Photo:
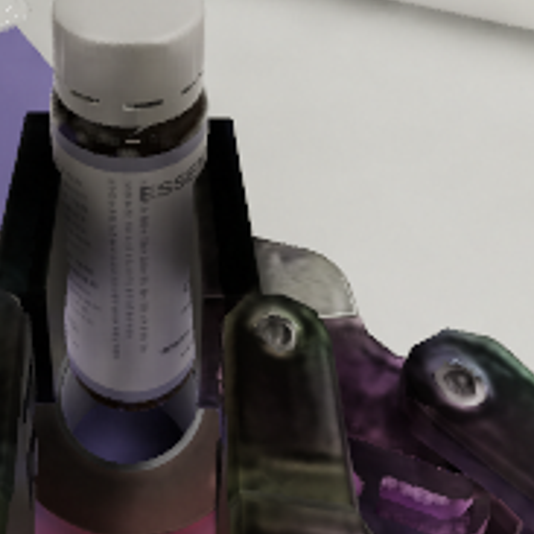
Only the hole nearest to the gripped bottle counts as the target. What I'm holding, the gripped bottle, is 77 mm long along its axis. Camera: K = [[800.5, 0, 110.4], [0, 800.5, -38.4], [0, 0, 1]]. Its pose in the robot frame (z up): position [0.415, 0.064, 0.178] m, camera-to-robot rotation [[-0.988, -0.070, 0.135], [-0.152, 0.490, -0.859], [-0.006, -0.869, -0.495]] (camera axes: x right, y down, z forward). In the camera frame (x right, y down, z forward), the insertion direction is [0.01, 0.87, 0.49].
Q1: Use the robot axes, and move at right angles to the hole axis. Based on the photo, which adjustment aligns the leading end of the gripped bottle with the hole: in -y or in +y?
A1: -y
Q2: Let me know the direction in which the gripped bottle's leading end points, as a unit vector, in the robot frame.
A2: [-0.01, 0.00, -1.00]
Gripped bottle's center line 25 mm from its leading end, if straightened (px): [132, 260]
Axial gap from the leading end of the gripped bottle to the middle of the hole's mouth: 14.5 mm
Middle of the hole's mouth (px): [130, 391]
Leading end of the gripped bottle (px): [131, 353]
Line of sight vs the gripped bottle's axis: 34°
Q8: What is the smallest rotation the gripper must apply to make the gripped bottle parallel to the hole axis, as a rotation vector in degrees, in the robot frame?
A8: [0, -1, 0]
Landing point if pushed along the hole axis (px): [130, 400]
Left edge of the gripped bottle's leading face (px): [68, 352]
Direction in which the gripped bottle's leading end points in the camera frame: [0.02, 0.87, 0.49]
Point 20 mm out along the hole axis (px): [130, 325]
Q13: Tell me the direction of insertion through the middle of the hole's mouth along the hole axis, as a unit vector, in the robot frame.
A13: [0.00, 0.00, -1.00]
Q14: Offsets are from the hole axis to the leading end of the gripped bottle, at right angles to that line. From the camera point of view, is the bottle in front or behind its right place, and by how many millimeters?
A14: In front, 1.7 mm
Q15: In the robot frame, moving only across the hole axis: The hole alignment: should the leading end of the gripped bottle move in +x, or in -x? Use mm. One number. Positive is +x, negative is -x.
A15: 0.4
